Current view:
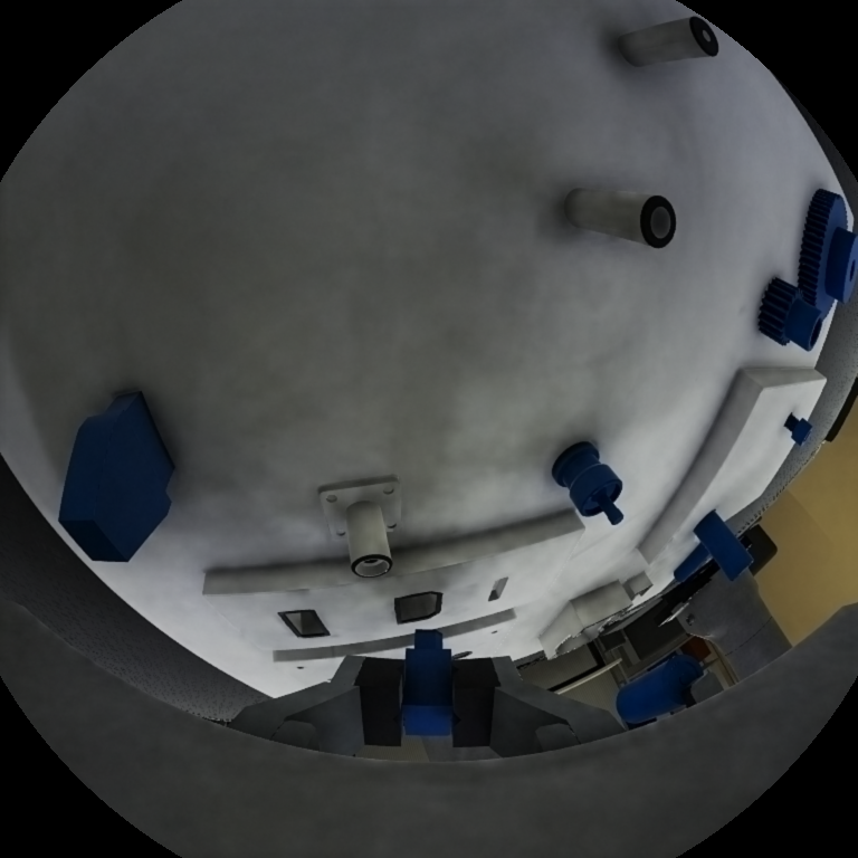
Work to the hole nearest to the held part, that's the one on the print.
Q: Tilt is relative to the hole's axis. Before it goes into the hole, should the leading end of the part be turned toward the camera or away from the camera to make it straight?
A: toward
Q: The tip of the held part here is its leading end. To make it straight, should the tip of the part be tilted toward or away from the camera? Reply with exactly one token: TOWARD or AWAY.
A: TOWARD
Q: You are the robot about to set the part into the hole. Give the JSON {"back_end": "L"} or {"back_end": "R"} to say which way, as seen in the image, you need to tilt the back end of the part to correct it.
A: {"back_end": "R"}
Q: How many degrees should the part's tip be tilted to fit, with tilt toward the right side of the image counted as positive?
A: -12.6°
